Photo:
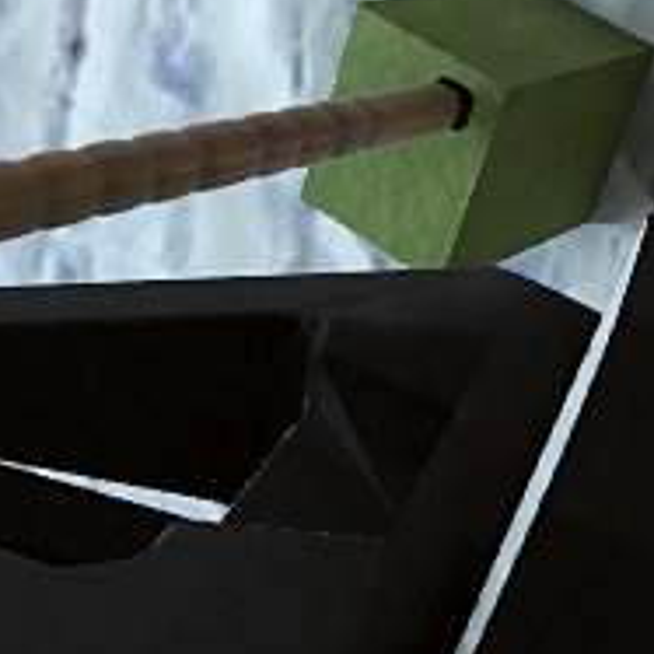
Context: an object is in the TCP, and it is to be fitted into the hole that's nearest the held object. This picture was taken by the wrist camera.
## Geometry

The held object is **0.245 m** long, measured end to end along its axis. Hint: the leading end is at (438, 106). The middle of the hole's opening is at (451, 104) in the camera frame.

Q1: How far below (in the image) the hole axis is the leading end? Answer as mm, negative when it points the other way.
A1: -0.1

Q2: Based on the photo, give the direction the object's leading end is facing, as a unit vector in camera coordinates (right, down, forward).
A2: [0.46, -0.13, 0.88]

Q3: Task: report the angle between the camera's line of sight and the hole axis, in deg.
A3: 35

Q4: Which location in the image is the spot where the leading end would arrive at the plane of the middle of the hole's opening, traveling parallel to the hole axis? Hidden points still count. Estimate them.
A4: (450, 103)

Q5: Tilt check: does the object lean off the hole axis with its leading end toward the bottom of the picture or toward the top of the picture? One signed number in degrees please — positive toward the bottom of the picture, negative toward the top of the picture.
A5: 1

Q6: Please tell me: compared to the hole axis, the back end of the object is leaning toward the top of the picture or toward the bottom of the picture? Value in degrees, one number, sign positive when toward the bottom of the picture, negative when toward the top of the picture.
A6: -1

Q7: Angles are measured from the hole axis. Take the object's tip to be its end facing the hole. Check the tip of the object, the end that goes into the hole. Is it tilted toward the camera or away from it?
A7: Away from it

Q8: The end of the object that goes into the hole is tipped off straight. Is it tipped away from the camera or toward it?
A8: away

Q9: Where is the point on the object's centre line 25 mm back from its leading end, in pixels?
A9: (360, 123)

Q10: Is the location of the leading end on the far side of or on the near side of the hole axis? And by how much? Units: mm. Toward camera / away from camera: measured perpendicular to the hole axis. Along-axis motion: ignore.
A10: 0.1 mm to the far side

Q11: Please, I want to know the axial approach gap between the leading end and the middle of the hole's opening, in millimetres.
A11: 3.4
